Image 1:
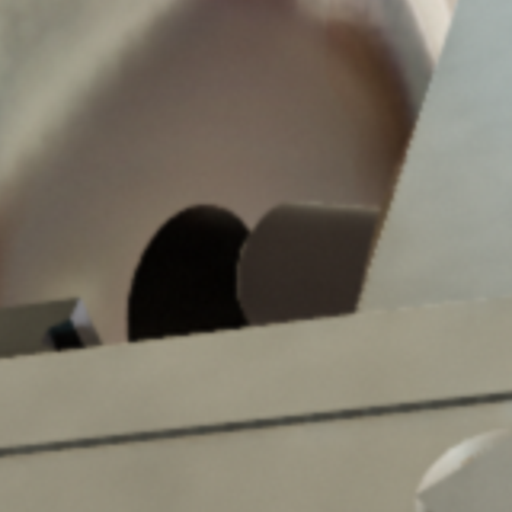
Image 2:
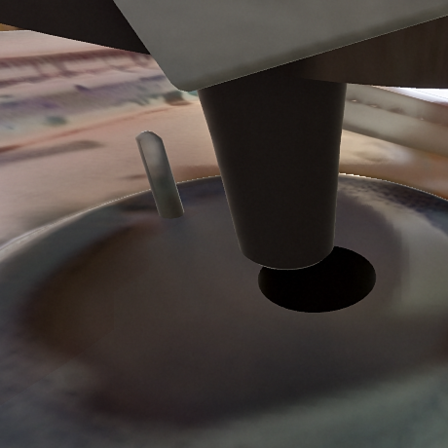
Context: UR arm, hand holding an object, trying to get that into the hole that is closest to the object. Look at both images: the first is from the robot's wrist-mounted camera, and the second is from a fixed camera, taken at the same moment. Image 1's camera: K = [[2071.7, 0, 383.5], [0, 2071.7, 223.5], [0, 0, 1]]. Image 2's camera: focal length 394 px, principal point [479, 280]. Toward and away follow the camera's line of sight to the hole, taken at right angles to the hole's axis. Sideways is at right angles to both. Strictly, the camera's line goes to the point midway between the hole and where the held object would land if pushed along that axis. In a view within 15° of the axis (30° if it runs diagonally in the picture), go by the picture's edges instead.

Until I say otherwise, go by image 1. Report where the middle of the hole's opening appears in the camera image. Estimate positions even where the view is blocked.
[198, 305]
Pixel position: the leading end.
[280, 271]
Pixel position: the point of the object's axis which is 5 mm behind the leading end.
[317, 278]
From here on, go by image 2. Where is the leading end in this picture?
[288, 247]
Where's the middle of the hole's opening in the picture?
[319, 275]
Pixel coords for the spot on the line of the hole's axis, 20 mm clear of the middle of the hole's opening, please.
[315, 180]
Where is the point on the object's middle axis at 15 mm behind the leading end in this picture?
[282, 164]
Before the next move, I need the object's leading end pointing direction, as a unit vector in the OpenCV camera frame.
[-0.21, 0.78, 0.58]
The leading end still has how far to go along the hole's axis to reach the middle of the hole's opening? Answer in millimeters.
8 mm
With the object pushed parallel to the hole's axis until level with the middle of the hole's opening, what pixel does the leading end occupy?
[292, 284]
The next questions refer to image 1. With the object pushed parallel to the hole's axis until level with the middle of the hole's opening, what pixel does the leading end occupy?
[219, 261]
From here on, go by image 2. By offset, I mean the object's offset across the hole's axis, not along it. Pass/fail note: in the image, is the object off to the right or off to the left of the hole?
Off to the left
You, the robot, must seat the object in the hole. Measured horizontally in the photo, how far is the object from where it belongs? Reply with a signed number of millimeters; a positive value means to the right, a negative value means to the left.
-5 mm
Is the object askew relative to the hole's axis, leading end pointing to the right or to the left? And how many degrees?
1 degree left
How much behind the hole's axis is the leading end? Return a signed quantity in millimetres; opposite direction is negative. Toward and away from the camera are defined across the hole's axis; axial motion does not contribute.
-2
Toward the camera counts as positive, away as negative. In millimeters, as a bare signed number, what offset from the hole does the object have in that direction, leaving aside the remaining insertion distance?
2
